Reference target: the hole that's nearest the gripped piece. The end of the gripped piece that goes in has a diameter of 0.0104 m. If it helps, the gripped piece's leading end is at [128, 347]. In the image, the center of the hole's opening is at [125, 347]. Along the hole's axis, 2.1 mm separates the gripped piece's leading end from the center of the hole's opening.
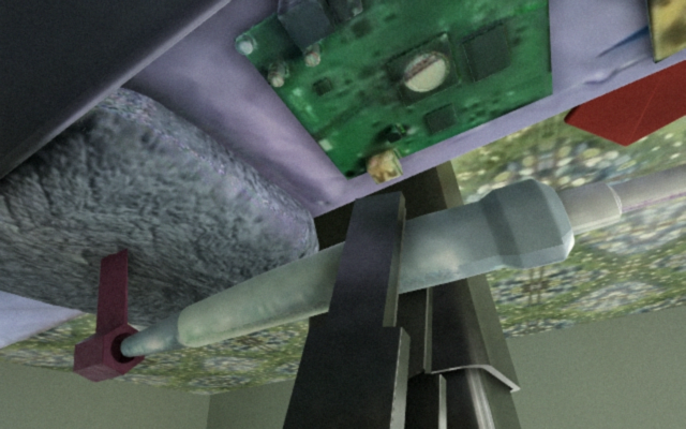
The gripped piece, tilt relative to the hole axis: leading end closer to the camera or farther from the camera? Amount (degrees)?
4° closer

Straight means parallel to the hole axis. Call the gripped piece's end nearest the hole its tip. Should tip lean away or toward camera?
away

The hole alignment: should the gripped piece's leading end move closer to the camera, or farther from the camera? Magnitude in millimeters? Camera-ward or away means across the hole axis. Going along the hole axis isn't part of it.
0.1 mm closer

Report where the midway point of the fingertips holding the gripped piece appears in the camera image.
[396, 230]

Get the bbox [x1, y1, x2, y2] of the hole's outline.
[110, 332, 138, 363]

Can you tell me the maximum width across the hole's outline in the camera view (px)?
31

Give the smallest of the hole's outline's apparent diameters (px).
27

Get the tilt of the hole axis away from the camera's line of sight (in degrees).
35

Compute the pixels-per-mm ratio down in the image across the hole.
2.4

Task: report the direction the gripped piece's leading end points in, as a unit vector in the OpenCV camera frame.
[-0.90, 0.33, 0.30]

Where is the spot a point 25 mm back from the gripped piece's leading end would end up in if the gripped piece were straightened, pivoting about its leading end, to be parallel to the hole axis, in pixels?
[170, 334]

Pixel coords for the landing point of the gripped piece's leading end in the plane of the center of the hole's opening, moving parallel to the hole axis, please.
[125, 348]
